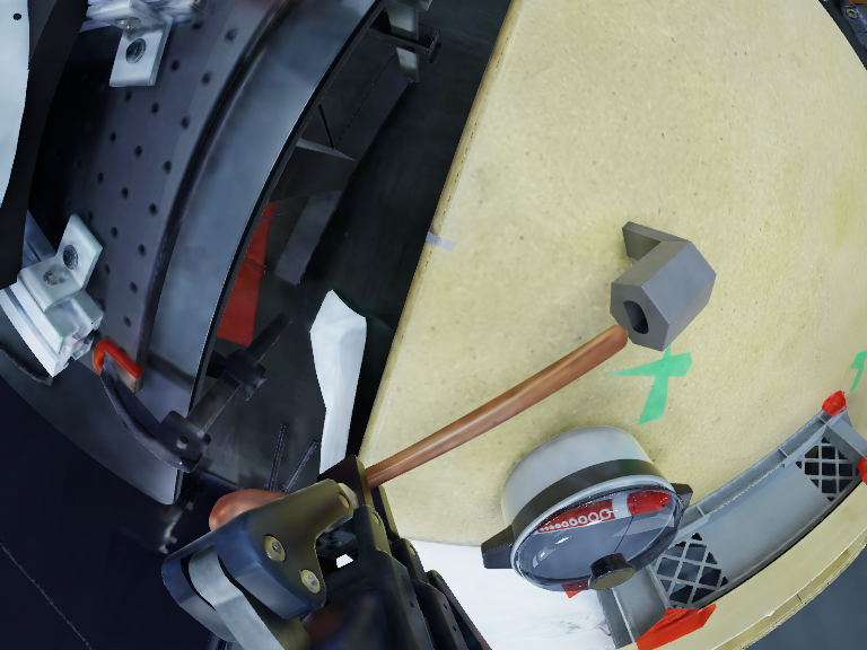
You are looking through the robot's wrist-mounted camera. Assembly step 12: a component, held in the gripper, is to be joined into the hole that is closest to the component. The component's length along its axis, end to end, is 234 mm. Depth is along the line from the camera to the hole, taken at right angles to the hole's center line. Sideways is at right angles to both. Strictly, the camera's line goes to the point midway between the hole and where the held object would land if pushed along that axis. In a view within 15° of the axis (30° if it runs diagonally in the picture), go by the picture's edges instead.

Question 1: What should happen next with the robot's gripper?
Swing the component's tail end 7 deg down in the image and 8 deg towards the camera, pivoting on its leading end. Shift the component 4.1 mm towards the camera. Then push it straight in.
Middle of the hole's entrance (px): (637, 317)
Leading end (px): (626, 331)
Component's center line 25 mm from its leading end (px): (581, 361)
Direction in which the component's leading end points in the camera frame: [0.86, -0.50, -0.03]
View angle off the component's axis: 67 deg
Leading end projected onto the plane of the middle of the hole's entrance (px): (635, 323)
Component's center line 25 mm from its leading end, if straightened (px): (587, 365)
